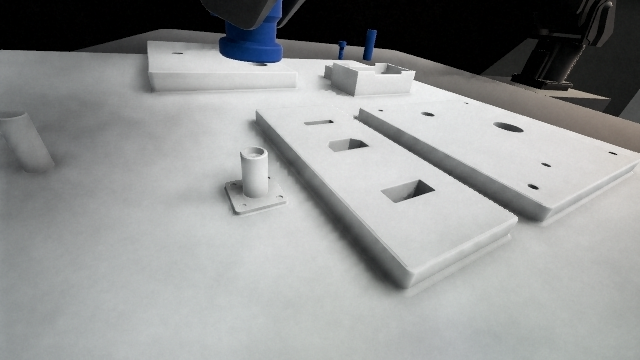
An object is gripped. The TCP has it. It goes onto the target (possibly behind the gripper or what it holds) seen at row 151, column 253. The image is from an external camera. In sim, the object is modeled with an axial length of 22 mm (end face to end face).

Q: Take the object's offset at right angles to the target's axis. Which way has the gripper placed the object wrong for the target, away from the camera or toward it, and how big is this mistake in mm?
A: Toward the camera, 3.7 mm.
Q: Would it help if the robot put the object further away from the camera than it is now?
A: Yes
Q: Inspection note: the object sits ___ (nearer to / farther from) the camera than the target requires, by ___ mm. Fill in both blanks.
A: Nearer to, 3.7 mm
